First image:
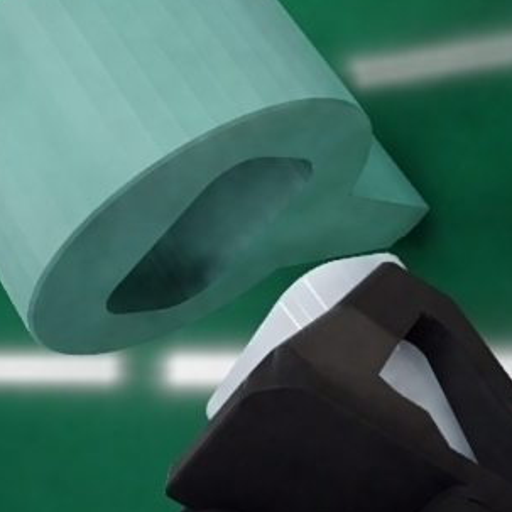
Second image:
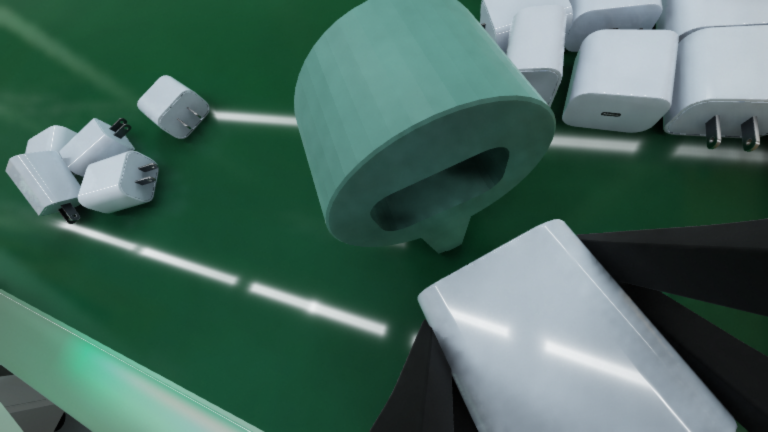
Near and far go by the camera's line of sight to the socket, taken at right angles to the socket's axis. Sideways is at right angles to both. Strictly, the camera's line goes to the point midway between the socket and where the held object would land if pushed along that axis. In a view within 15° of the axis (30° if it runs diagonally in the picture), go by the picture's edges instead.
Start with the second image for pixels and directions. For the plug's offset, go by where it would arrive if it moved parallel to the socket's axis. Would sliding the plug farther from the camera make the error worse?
Yes

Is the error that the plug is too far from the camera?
Yes

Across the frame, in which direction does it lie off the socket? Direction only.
right

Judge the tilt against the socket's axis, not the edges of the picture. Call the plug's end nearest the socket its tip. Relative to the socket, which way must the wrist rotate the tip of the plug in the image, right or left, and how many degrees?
Right, 4.6 degrees

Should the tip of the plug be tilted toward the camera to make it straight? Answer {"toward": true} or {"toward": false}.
{"toward": true}

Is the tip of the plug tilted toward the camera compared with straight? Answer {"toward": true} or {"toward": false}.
{"toward": false}

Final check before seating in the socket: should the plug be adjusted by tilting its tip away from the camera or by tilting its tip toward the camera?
It should be adjusted by tilting its tip 4.3° toward the camera.
